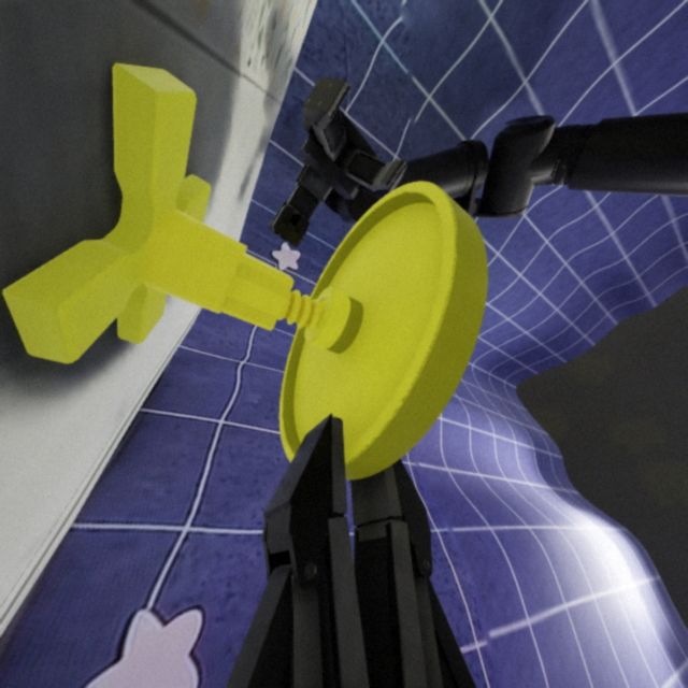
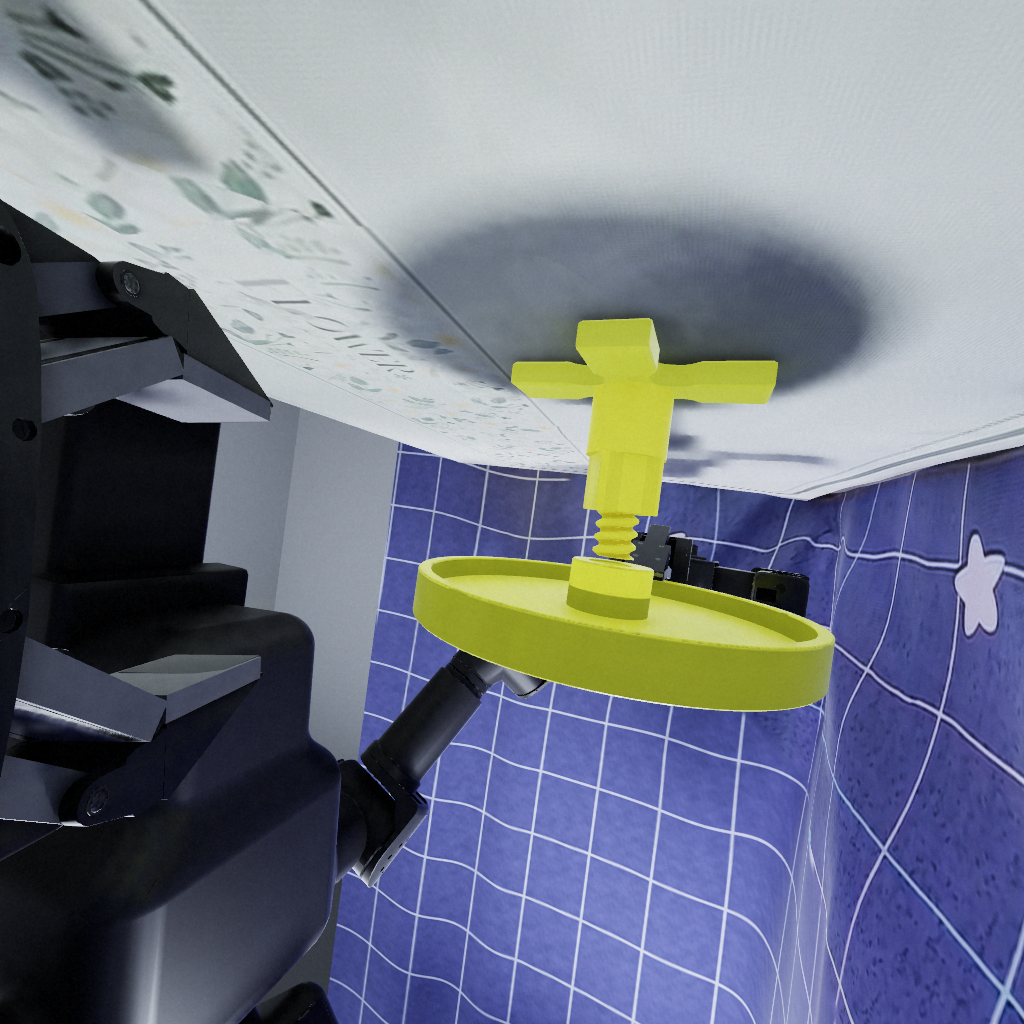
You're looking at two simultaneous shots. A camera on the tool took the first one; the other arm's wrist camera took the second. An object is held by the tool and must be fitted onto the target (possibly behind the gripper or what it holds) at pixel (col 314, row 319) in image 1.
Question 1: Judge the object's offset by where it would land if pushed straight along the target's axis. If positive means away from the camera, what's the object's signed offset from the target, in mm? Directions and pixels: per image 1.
+6.3 mm
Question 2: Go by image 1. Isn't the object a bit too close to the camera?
No
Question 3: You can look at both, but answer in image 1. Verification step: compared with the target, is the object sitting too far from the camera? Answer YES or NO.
YES
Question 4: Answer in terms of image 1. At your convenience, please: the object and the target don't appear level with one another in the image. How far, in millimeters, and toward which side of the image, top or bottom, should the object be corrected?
Toward the bottom, 3.9 mm
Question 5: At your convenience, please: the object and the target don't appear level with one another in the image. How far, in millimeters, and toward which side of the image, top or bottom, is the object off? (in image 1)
Toward the top, 3.9 mm
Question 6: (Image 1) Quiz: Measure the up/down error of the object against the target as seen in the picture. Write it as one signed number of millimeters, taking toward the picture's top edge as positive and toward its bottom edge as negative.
+3.9 mm
